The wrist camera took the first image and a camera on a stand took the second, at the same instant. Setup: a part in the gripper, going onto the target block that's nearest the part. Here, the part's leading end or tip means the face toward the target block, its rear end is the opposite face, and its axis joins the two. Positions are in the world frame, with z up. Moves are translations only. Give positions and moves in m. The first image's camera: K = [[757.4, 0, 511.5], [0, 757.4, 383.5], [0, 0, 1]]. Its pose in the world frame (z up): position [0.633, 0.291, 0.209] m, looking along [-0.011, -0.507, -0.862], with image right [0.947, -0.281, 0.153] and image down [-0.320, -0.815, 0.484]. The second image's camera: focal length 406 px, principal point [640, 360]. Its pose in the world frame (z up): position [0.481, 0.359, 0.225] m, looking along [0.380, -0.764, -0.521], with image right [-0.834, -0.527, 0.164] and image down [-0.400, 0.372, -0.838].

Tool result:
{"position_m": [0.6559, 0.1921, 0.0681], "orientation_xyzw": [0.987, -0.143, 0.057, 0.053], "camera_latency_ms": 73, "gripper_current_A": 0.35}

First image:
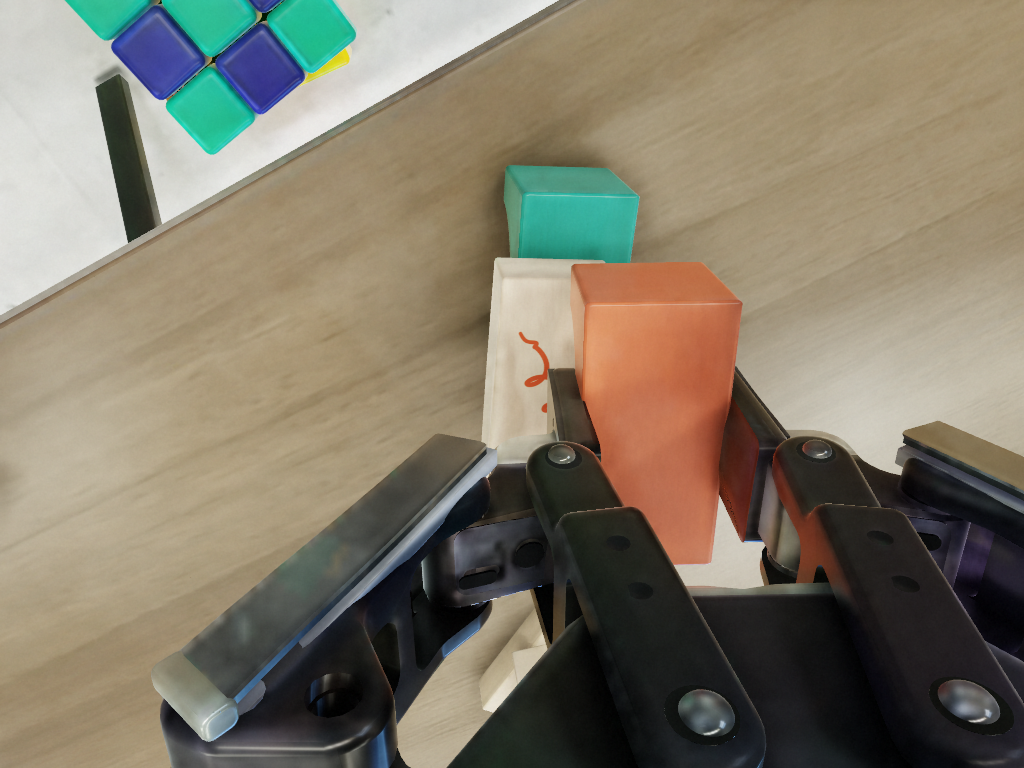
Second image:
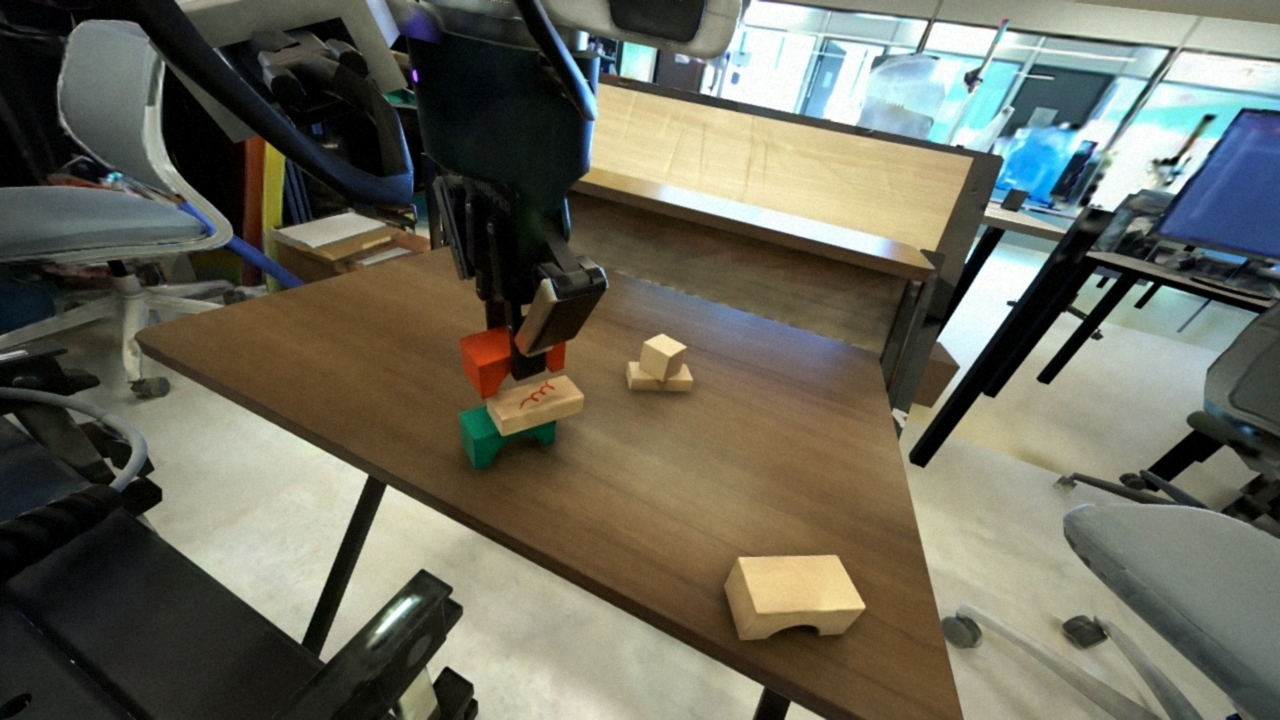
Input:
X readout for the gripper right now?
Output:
0.6559

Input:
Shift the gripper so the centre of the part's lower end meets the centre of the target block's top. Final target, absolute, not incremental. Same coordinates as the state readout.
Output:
[0.6377, 0.1899, 0.0552]
